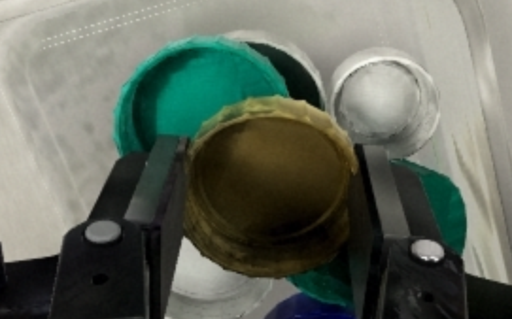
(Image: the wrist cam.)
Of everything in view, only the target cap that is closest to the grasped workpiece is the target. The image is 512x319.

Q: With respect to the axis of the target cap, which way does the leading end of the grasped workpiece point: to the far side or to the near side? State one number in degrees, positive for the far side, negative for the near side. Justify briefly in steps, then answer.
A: If it were straight, the grasped workpiece would be seen about 25° from end-on
It's seen about 29° from end-on
Its rear end leans 29 - 25 = 4° to the far side, so its leading end points to the near side
=> -4

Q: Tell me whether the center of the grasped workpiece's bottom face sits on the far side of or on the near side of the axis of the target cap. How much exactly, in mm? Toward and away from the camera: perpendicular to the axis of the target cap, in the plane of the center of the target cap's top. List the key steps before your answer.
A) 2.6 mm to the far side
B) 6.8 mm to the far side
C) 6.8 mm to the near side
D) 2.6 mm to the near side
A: Leading end at [271, 174], target cap at [203, 131]
Gap along the axis ≈ 1.8 mm
Pushed straight on, it lands at [271, 171]
Its miss has a component of 27.6 px to the far side
Scale that way ≈ 4.08 px/mm
Offset = 27.6 / 4.08 = 6.8 mm
=> B

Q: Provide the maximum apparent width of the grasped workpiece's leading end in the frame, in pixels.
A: 175 px

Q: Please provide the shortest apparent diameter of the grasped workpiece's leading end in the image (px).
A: 154 px

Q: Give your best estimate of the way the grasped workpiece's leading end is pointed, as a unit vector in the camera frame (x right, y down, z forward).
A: [-0.04, -0.36, 0.93]

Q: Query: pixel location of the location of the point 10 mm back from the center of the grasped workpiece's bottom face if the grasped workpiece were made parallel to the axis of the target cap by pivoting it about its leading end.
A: [270, 194]
